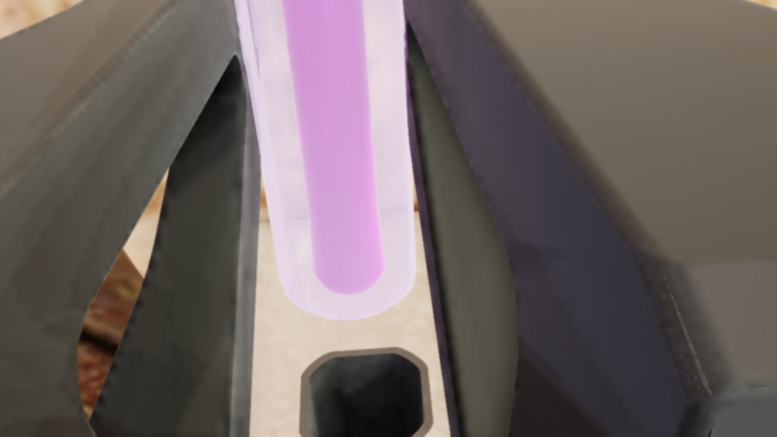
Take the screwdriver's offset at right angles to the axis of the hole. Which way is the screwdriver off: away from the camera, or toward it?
toward
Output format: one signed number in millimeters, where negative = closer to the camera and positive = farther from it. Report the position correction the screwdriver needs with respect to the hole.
5
